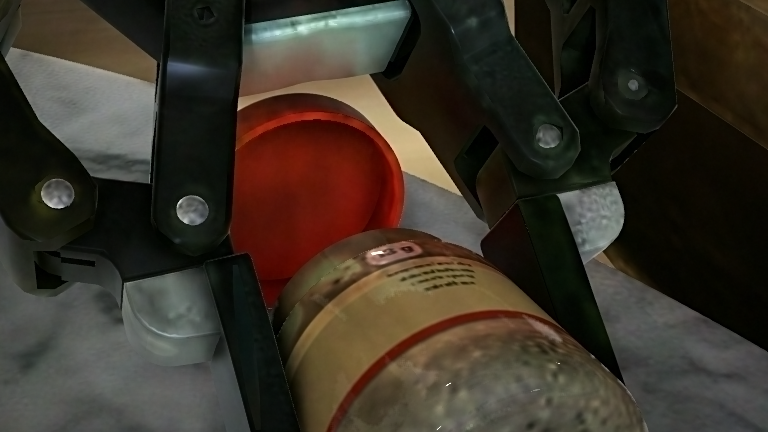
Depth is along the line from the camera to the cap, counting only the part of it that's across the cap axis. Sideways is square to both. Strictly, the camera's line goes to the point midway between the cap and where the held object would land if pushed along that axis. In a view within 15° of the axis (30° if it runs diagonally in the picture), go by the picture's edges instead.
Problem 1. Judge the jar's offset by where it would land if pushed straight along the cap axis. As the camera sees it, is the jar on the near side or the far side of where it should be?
the far side
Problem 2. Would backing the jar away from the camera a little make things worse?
Yes
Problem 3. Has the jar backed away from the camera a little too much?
Yes
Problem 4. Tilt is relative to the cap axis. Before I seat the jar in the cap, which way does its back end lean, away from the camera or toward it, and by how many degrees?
Toward the camera, by 6.0 degrees.
